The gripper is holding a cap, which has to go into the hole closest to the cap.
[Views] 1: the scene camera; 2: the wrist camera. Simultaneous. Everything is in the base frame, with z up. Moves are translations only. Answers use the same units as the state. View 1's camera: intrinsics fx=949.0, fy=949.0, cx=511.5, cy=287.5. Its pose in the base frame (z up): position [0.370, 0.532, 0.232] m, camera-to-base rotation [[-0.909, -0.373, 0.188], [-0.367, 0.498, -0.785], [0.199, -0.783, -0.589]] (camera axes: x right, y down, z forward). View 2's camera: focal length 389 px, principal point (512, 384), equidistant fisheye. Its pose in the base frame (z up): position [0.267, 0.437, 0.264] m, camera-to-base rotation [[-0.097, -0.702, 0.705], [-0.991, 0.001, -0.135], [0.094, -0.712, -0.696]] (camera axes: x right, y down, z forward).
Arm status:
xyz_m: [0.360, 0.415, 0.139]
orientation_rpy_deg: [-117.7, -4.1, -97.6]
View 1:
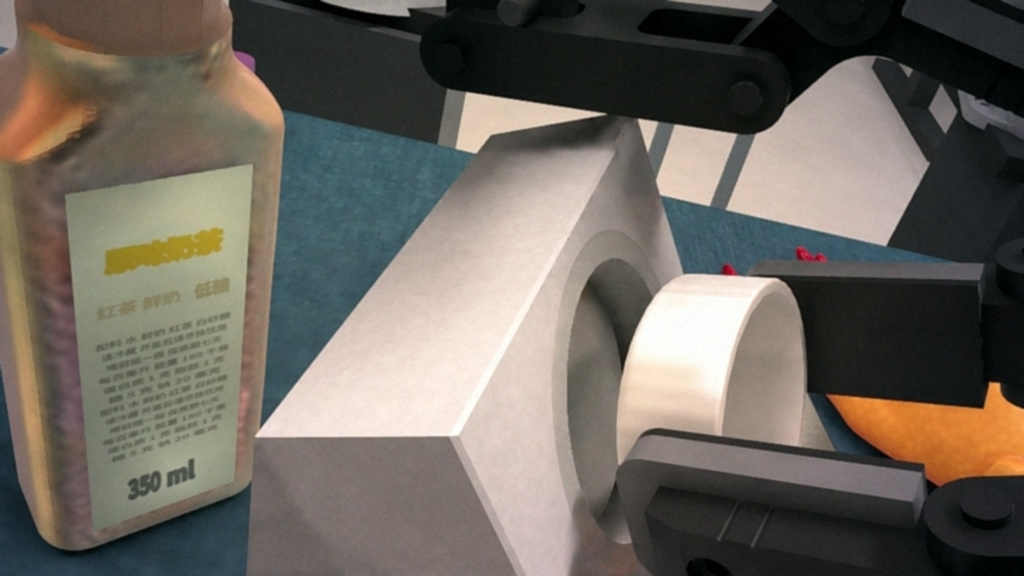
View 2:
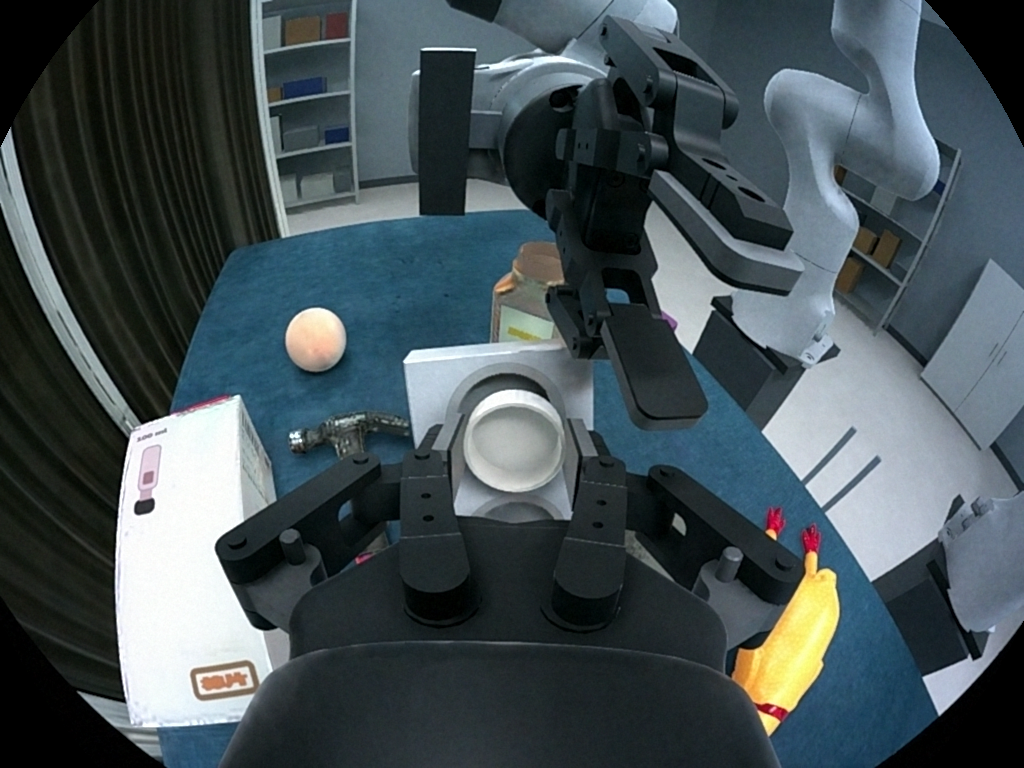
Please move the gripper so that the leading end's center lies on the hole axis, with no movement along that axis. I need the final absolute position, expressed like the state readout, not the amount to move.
[0.361, 0.418, 0.141]
